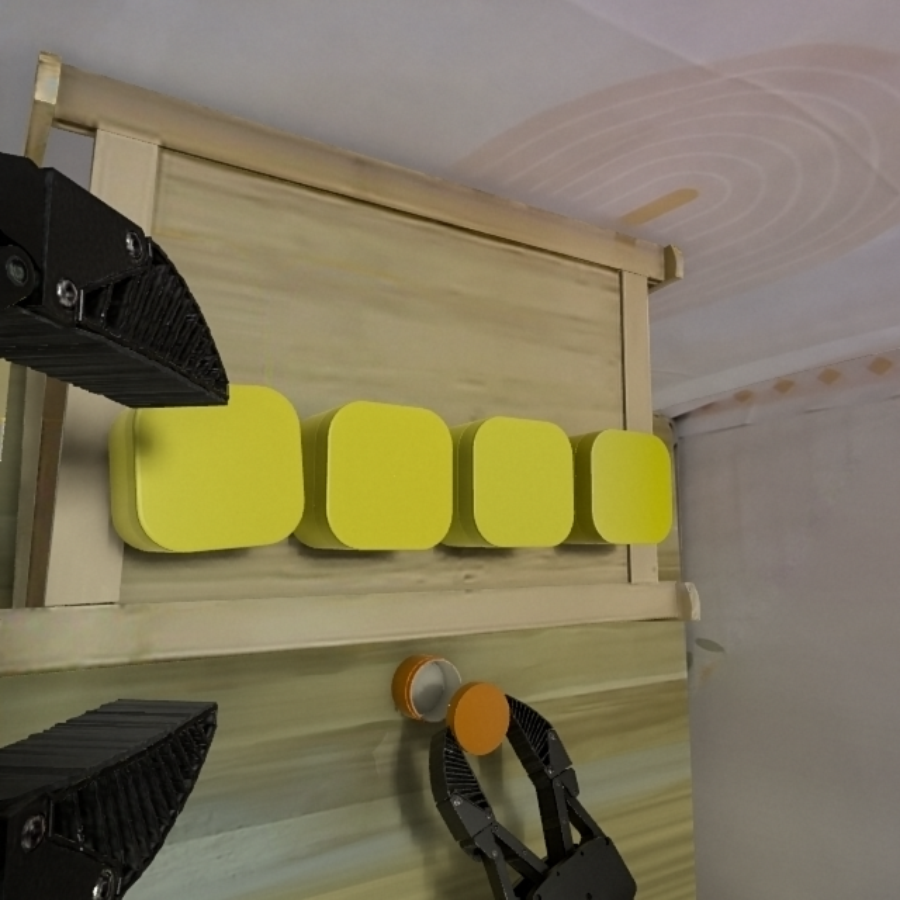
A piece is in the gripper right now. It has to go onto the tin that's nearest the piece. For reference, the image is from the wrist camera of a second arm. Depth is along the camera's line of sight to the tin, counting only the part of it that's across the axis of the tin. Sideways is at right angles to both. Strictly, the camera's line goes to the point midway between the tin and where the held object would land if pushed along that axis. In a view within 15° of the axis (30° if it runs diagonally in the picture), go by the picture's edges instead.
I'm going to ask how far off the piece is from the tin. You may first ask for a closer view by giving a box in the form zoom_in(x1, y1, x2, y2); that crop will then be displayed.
zoom_in(340, 620, 520, 800)
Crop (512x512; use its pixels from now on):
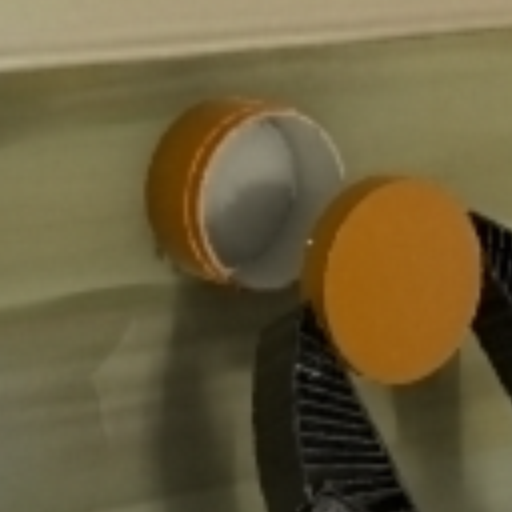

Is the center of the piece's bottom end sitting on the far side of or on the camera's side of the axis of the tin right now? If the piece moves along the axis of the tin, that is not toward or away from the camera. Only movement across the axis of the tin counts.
far side

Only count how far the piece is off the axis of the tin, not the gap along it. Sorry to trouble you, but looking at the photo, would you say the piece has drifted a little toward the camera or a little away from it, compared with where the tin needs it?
away

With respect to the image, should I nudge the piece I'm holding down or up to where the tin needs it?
up

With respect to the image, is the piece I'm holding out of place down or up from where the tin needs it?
down
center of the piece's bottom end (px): (381, 273)
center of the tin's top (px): (274, 200)
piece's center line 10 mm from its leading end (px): (403, 280)
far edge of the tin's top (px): (343, 220)
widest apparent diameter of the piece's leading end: 204 px
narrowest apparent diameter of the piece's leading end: 154 px
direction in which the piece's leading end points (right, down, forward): [-0.56, 0.12, 0.82]
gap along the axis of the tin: 43.5 mm
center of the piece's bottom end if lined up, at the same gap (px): (362, 224)
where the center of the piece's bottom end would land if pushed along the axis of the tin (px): (292, 247)
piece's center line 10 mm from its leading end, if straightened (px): (402, 280)
